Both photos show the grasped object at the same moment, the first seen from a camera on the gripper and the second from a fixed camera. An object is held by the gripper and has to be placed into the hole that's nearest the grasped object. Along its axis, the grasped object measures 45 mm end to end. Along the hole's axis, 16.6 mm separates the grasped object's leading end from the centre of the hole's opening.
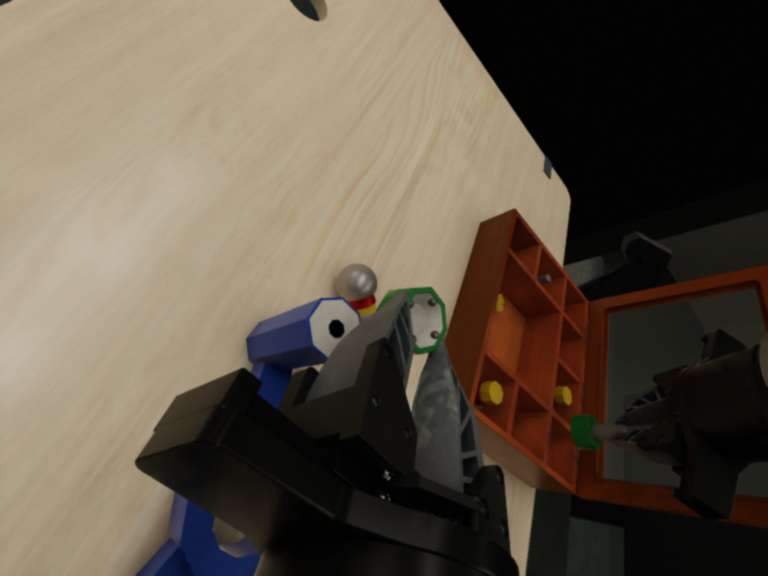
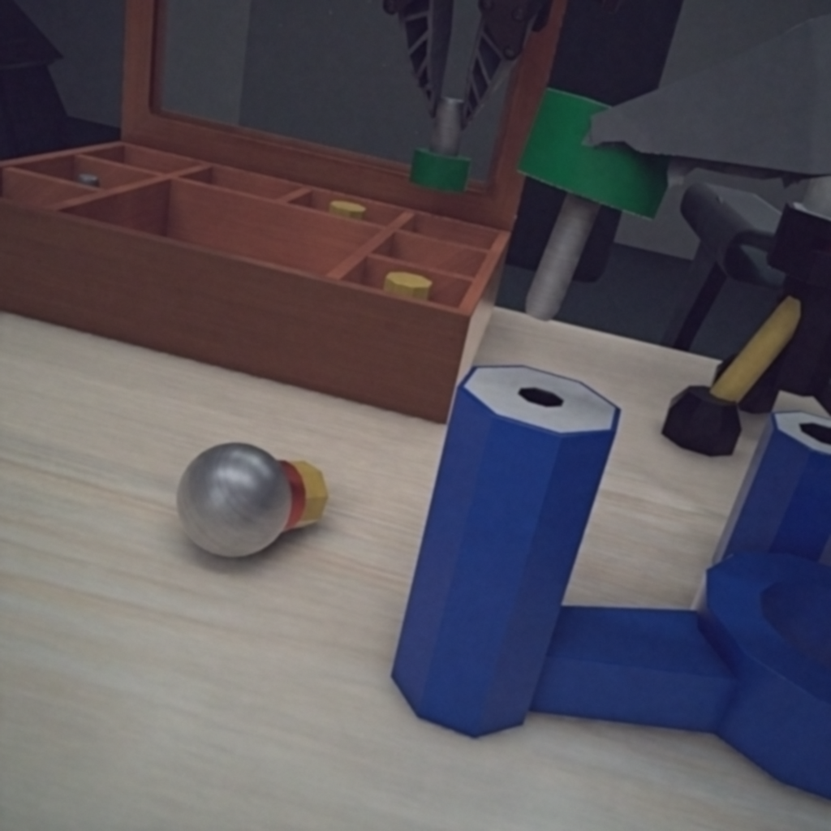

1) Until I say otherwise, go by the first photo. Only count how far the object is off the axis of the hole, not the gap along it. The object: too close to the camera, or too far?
Too far
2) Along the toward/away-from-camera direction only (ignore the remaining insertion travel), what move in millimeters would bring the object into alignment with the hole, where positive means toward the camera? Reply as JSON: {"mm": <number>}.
{"mm": 6.8}
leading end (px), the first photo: (363, 320)
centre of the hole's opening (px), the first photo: (336, 328)
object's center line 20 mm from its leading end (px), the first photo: (388, 320)
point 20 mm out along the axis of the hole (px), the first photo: (358, 323)
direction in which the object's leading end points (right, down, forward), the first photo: [-0.67, 0.07, 0.74]
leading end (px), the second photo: (537, 317)
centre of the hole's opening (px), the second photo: (540, 397)
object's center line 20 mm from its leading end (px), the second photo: (571, 231)
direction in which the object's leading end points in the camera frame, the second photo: [-0.32, 0.89, 0.32]
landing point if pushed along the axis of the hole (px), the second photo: (519, 384)
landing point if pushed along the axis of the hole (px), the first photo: (345, 325)
